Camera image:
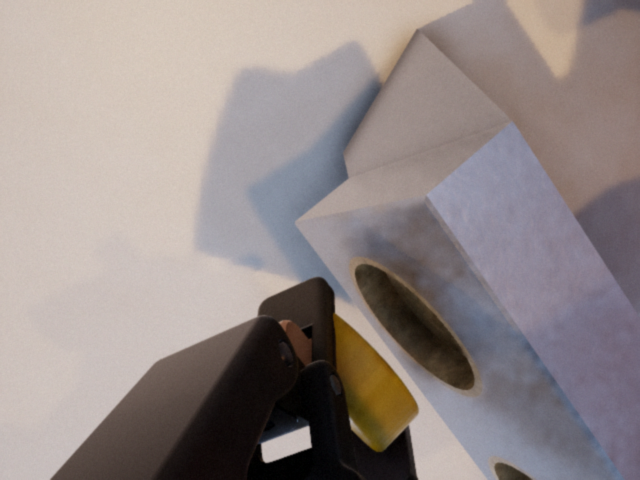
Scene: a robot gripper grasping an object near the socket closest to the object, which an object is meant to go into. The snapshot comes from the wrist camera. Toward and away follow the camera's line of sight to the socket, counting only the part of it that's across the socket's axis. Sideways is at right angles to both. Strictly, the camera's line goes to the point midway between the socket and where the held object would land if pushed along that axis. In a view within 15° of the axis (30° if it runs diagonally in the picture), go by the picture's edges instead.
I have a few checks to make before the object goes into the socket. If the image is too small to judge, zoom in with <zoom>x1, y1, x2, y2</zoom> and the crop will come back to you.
<zoom>280, 200, 550, 470</zoom>
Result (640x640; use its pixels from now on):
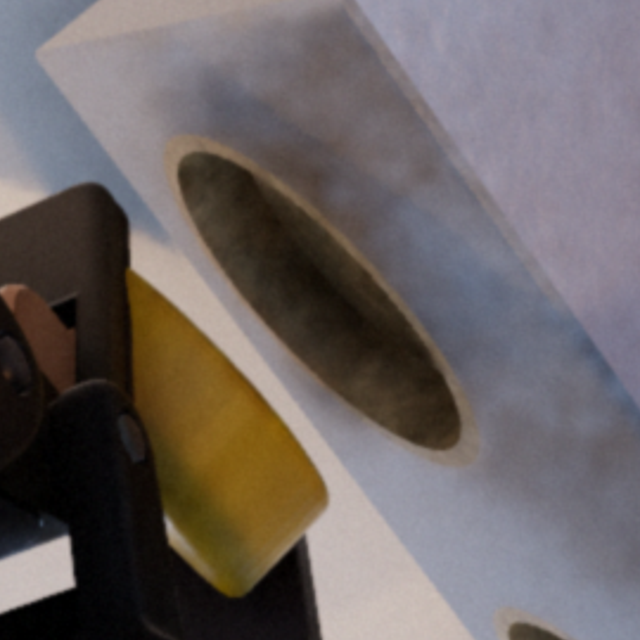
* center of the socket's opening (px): [310, 301]
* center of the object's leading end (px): [206, 370]
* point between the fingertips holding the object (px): [131, 333]
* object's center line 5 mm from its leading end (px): [176, 399]
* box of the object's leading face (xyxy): [87, 239, 335, 503]
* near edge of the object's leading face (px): [227, 348]
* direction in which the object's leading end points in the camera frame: [0.73, -0.64, 0.23]
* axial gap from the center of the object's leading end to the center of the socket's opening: 11 mm
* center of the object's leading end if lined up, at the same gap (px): [240, 367]
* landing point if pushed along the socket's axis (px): [270, 310]

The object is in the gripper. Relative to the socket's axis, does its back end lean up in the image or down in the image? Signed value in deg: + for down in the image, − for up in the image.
1

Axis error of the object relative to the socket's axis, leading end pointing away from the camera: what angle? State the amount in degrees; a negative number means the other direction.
-3

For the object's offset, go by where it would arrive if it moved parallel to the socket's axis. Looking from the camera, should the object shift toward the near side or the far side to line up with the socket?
Near side

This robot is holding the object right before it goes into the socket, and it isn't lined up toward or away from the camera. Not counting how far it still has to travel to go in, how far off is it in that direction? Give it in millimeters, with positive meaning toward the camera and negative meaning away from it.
-15 mm
